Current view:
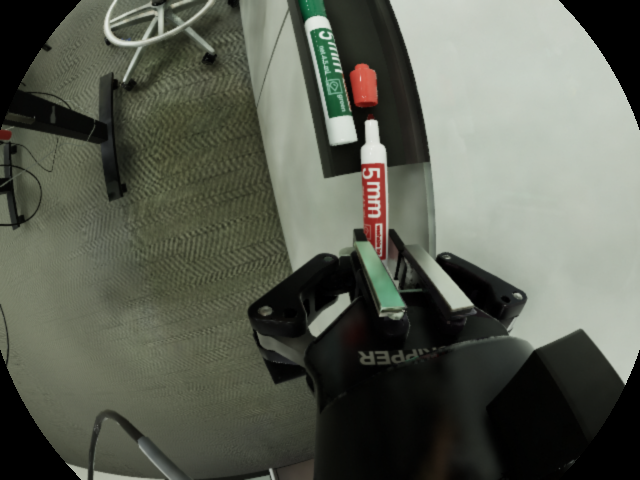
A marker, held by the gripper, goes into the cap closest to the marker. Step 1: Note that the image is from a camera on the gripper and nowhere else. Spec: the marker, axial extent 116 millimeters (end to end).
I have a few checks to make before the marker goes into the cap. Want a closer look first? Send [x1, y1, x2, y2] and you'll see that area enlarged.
[320, 70, 420, 170]
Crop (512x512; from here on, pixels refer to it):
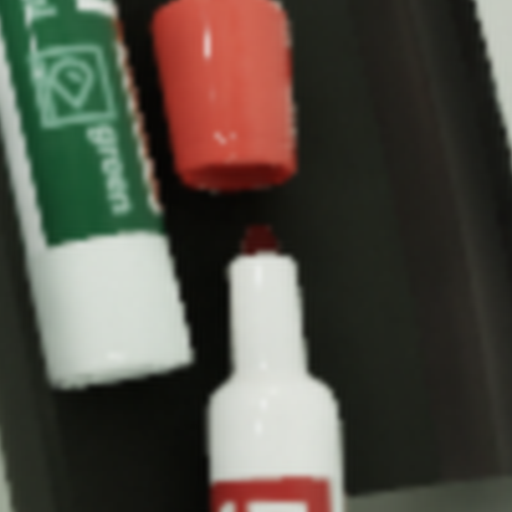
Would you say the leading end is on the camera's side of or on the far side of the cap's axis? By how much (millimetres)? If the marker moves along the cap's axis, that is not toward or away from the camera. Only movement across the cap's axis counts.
Hard to tell from this view: probably between 4.0 mm to the camera's side and 7.0 mm to the far side. I'd look again from closer, or from another side.
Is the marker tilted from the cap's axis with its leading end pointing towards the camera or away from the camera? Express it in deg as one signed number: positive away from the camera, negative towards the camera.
2
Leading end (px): (258, 226)
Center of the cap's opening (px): (237, 176)
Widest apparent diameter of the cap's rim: 102 px
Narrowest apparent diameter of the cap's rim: 27 px
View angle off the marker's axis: 74°
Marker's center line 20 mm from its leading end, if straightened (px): (271, 370)
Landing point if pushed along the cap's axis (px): (253, 179)
